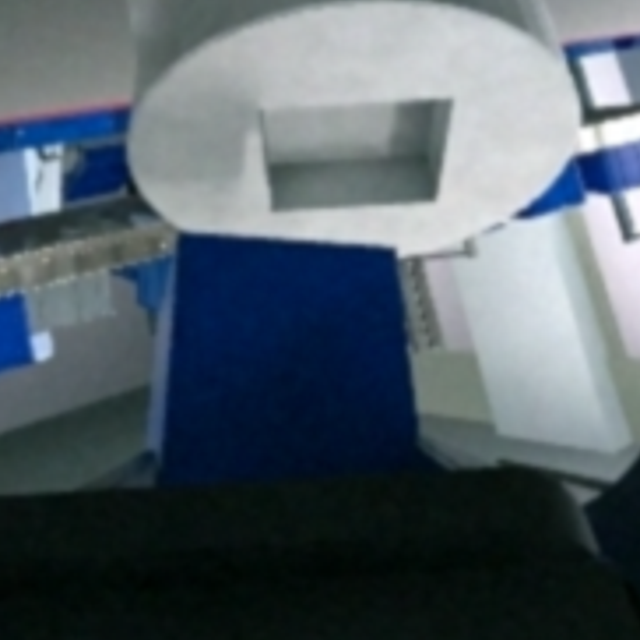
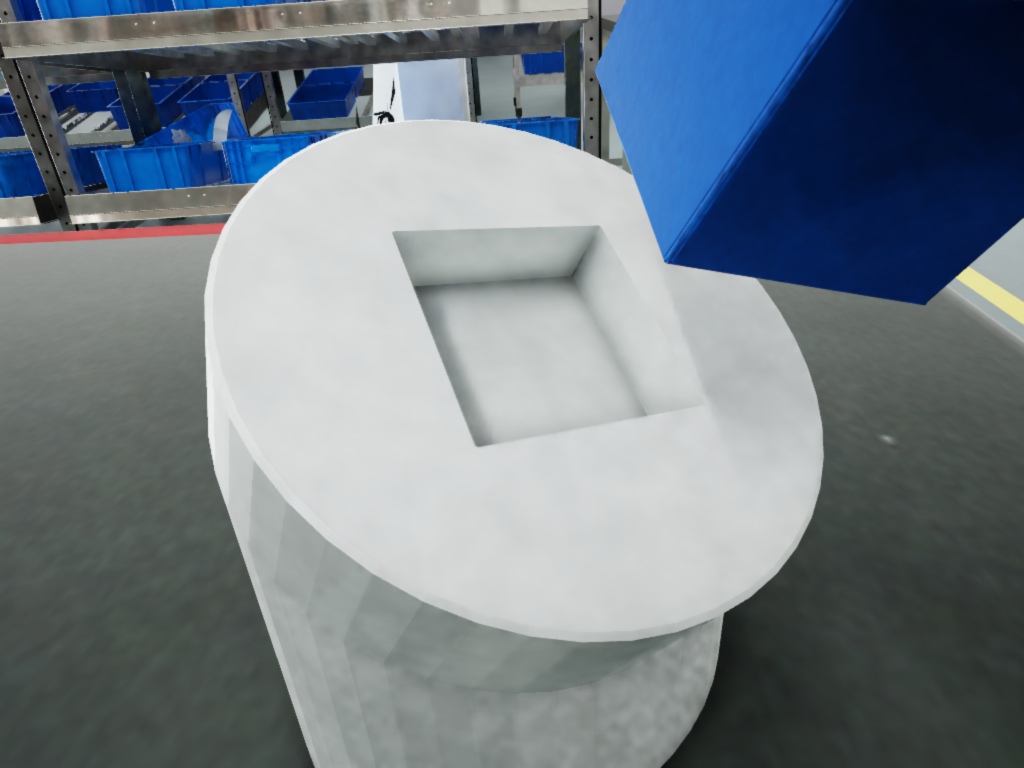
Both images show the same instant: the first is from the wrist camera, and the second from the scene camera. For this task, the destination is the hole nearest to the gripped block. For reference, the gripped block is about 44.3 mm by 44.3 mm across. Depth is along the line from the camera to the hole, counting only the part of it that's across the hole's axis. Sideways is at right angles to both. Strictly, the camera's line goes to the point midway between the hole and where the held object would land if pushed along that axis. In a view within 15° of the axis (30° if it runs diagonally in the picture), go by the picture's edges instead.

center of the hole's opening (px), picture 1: [354, 159]
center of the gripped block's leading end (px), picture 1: [269, 288]
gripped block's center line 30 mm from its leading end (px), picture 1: [270, 441]
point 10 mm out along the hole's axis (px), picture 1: [358, 195]
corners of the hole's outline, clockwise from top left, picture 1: [258, 109], [454, 98], [436, 202], [269, 212]
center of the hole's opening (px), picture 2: [548, 318]
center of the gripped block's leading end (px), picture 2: [751, 182]
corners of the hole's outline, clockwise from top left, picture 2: [391, 231], [600, 225], [705, 405], [475, 447]
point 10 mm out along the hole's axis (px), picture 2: [569, 279]
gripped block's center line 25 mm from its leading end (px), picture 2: [864, 24]
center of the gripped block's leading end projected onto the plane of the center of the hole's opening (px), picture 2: [652, 319]
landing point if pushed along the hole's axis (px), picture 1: [266, 158]

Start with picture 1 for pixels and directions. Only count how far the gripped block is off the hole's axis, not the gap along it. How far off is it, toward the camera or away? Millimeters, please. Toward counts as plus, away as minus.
+3.1 mm

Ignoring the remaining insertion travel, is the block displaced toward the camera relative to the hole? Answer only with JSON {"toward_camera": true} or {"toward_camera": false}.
{"toward_camera": true}

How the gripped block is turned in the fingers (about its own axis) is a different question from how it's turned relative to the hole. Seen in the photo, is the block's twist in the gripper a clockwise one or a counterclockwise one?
It's a clockwise twist.

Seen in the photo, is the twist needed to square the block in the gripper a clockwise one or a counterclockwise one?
It's a counterclockwise twist.

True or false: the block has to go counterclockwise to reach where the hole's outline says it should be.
True.

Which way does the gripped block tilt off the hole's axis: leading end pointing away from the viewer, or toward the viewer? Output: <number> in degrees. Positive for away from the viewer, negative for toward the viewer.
-1

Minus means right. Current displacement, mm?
21.7 mm

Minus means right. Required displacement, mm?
-21.7 mm

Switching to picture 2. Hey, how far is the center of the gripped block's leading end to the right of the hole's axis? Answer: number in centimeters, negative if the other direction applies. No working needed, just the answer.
1.61
